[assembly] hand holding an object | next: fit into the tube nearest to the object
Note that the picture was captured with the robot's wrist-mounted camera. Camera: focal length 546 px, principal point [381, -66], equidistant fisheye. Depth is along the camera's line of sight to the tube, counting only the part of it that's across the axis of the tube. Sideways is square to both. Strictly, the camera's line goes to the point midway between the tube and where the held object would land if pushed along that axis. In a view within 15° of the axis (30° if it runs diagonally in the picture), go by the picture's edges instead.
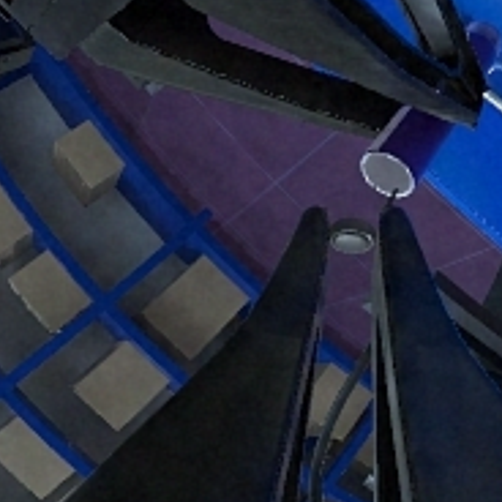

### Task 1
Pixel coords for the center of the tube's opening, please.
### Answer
[387, 174]
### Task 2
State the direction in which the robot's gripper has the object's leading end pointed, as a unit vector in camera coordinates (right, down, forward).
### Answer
[0.02, -0.39, 0.92]
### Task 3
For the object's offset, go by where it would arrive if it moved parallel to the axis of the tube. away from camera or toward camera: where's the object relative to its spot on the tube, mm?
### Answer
away from camera, 3.7 mm
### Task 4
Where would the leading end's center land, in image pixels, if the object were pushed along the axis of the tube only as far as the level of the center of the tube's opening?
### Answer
[385, 187]
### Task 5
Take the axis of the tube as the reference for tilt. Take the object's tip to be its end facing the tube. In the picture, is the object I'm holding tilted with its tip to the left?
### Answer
Yes
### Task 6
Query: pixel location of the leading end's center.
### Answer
[352, 230]
